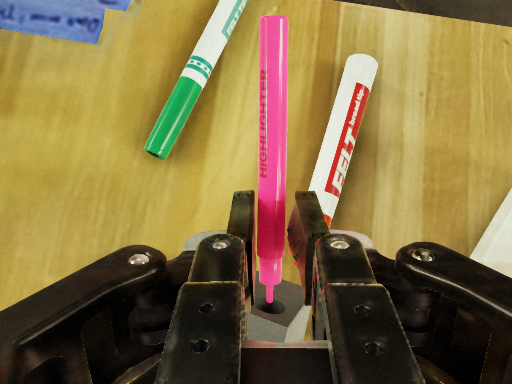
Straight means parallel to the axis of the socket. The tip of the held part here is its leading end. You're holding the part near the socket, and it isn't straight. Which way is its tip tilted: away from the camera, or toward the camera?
away
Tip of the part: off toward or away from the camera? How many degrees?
Away, 8°
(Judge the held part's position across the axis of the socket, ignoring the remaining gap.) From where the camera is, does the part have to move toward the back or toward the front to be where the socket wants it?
back
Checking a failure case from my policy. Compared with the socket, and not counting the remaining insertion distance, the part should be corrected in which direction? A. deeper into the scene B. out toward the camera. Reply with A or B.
A
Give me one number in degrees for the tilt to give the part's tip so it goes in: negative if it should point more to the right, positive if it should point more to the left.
+10°
